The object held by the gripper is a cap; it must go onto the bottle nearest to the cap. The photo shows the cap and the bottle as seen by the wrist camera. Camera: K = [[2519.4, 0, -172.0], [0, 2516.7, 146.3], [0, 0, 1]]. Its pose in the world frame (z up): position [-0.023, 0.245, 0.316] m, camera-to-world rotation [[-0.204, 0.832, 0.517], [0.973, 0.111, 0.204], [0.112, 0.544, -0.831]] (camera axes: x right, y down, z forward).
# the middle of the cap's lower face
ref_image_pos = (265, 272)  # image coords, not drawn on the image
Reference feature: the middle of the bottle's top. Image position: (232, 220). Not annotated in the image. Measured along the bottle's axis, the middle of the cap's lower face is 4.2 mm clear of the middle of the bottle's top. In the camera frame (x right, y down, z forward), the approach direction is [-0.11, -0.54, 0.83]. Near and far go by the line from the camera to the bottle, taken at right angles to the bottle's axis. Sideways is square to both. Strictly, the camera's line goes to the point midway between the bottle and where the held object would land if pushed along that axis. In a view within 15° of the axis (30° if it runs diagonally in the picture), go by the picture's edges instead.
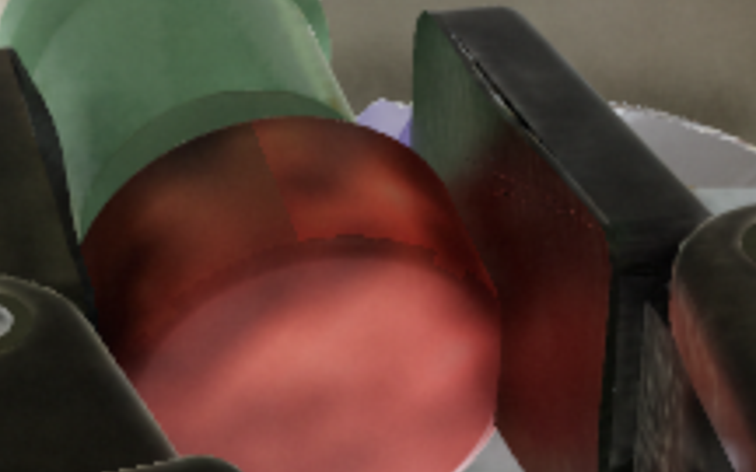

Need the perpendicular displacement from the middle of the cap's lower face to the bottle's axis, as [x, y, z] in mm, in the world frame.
[-1.2, -1.6, 0.0]

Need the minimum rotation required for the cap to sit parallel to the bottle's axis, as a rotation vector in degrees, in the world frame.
[0, -2, 0]

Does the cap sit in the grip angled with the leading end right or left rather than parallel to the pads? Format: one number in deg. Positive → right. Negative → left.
-1

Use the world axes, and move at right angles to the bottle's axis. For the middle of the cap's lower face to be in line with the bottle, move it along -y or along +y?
-y

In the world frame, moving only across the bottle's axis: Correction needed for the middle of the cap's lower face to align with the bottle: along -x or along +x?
-x

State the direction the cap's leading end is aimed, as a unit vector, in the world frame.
[-0.04, 0.01, -1.00]

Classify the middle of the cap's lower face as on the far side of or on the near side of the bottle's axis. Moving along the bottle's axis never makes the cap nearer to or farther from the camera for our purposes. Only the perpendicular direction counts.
far side

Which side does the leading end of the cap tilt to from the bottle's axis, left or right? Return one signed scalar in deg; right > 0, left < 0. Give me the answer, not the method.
2
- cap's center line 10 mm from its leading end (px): (302, 369)
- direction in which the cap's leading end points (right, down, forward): [-0.10, -0.57, 0.81]
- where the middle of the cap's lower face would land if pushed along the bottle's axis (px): (249, 236)
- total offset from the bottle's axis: 2.0 mm
